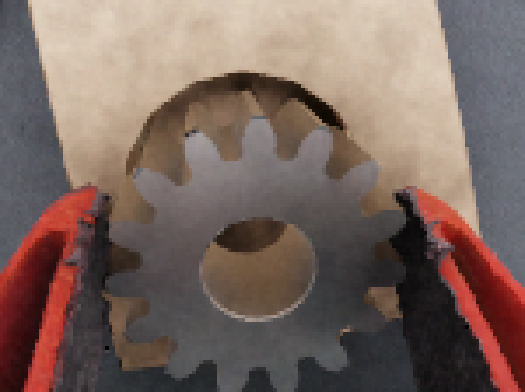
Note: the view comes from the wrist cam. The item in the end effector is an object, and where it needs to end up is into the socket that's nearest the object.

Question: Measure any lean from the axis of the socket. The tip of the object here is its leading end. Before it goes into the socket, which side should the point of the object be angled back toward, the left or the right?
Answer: It should be angled back toward the right.
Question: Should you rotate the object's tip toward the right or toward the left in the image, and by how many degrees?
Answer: Toward the right, 6°
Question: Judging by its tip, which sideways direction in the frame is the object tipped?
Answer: Left
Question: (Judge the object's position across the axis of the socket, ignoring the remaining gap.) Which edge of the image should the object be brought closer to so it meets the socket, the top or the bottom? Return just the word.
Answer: top
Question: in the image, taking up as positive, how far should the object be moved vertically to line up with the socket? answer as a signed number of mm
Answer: +2.2 mm
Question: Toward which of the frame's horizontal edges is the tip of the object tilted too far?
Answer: Toward the top edge
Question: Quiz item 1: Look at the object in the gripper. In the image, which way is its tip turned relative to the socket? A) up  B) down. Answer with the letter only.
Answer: A
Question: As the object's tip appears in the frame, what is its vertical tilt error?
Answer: Tip tilted up
